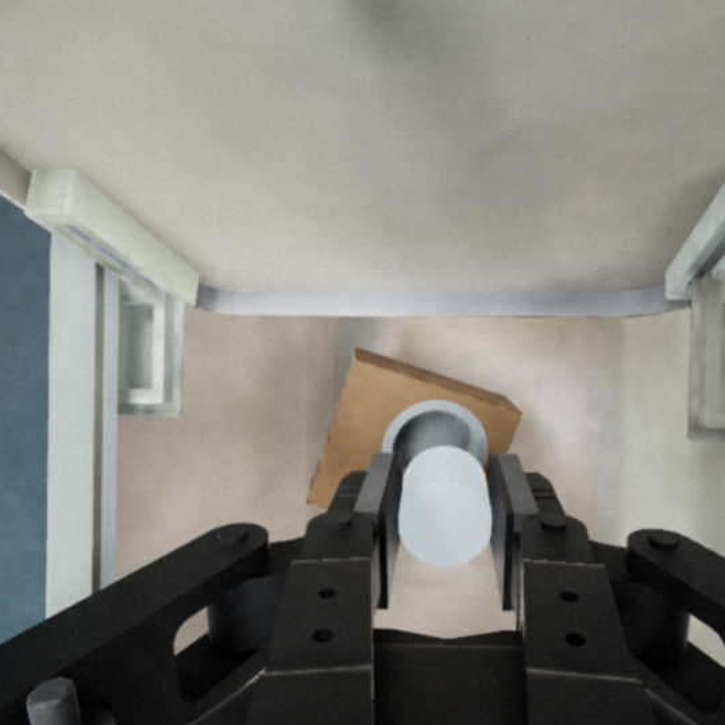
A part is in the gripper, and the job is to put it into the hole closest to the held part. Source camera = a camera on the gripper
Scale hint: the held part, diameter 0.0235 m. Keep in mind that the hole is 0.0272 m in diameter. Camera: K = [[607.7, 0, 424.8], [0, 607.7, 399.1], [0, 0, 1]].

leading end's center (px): (444, 484)
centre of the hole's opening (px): (435, 451)
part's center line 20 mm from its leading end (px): (445, 518)
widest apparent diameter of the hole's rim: 86 px
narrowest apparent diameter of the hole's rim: 80 px
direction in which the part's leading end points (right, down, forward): [0.02, -0.29, 0.96]
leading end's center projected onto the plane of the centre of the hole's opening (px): (434, 458)
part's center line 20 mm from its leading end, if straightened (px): (455, 514)
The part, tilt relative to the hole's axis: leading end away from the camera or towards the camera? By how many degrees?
0 degrees
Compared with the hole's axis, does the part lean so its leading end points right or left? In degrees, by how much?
right, 8 degrees
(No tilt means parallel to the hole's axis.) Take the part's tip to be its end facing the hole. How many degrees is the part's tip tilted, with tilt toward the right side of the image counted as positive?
8°
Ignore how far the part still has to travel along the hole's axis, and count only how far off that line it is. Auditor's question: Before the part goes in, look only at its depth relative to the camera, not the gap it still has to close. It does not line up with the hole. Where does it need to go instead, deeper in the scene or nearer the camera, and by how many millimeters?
Nearer the camera, 2.1 mm
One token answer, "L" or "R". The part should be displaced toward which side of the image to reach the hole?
R
